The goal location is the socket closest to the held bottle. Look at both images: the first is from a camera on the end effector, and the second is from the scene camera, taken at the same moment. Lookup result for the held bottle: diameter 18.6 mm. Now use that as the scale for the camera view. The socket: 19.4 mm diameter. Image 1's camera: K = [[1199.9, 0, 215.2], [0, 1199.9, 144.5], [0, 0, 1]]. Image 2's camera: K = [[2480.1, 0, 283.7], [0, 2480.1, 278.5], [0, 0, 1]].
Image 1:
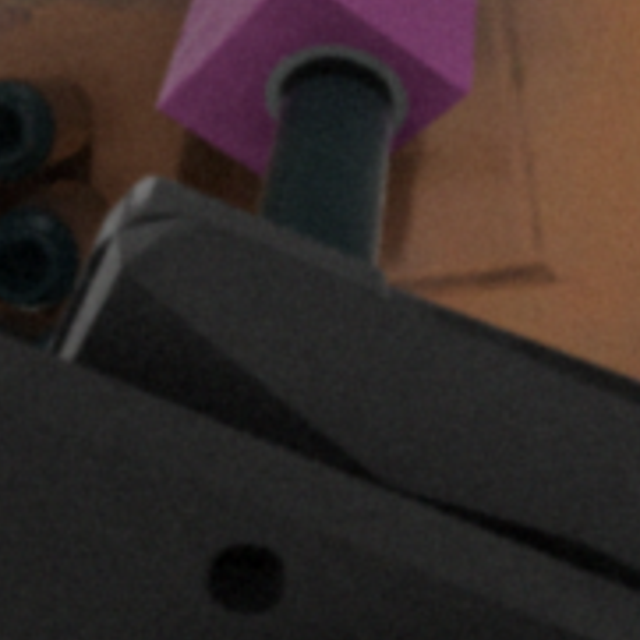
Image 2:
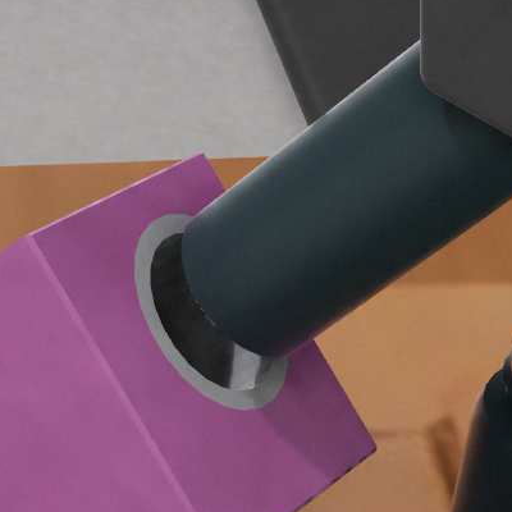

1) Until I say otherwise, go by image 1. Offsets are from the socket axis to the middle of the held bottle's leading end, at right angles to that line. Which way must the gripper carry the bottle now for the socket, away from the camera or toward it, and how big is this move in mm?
Away from the camera, 1 mm.
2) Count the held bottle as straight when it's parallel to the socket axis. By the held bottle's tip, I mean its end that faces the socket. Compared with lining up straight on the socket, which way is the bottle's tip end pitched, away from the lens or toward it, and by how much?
Away from the lens, 5°
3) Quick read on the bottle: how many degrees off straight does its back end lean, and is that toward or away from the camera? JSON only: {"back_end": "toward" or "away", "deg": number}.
{"back_end": "toward", "deg": 5}
